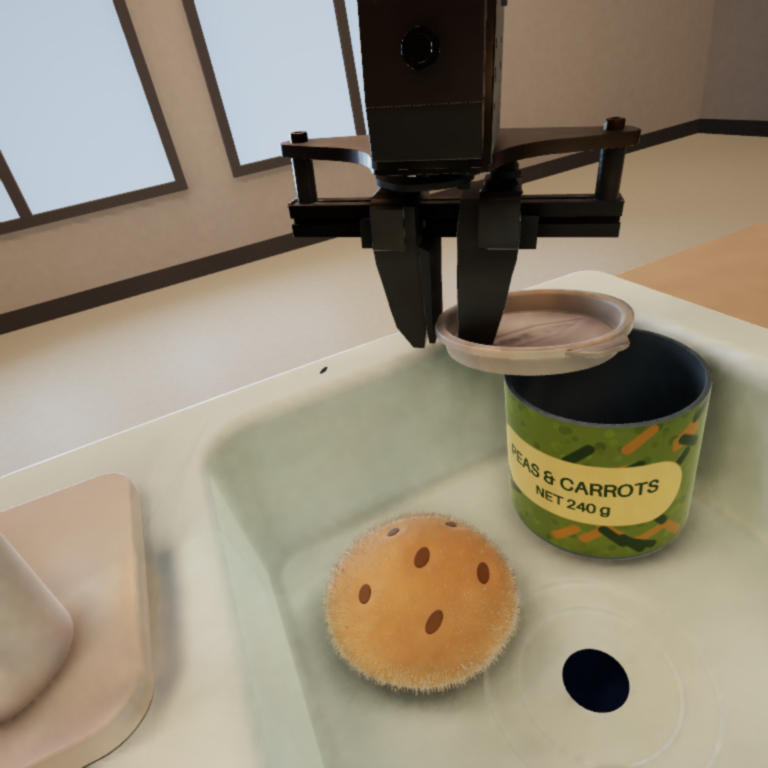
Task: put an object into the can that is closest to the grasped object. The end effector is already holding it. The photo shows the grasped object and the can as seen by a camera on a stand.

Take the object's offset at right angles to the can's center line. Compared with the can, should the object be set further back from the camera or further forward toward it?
Further forward
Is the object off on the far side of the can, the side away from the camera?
Yes
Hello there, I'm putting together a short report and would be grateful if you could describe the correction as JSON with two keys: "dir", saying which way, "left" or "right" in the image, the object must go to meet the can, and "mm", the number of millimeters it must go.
{"dir": "right", "mm": 22.7}
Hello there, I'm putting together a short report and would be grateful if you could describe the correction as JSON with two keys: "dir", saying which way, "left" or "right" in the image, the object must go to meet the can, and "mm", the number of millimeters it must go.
{"dir": "right", "mm": 22.7}
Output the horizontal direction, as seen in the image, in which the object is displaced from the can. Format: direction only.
left
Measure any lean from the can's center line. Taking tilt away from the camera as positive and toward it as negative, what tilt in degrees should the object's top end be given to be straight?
-8°
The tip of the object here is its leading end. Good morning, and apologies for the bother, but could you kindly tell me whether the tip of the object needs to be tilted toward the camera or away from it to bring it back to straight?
Away
